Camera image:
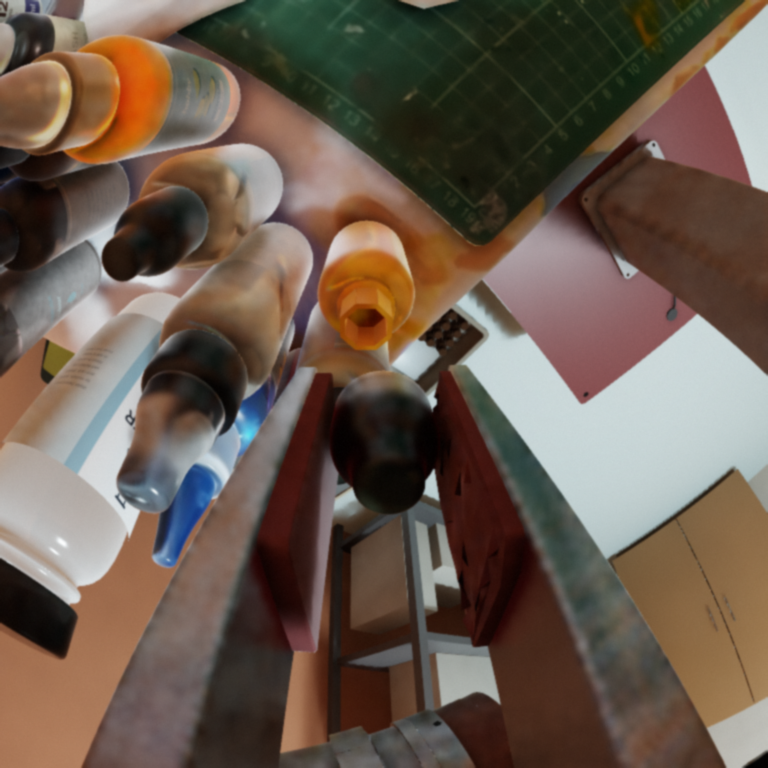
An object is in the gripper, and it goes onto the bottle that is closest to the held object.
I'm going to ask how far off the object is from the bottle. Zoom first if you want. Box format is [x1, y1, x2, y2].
[220, 250, 590, 620]
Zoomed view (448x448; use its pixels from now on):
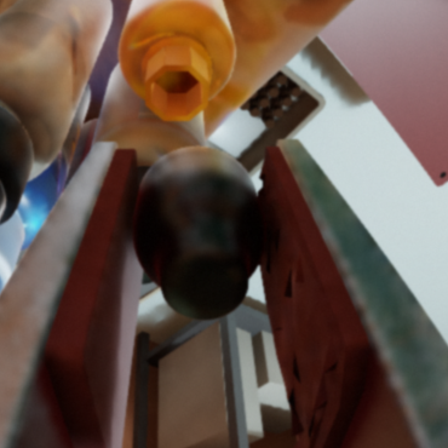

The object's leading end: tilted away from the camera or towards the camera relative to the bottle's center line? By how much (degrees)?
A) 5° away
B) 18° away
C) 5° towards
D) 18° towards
B

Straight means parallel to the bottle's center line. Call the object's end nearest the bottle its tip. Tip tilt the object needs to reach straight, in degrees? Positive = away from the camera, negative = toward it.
-18°

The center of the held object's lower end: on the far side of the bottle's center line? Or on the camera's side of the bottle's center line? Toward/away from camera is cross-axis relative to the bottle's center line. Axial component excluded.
far side
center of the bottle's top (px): (176, 94)
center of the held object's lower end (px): (196, 202)
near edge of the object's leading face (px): (195, 145)
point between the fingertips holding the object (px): (198, 208)
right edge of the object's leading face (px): (255, 200)
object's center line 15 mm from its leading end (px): (199, 246)
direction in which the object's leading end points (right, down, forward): [-0.03, -0.32, 0.95]
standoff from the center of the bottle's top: 34.5 mm
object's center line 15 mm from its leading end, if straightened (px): (200, 272)
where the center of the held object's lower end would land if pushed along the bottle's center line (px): (191, 99)
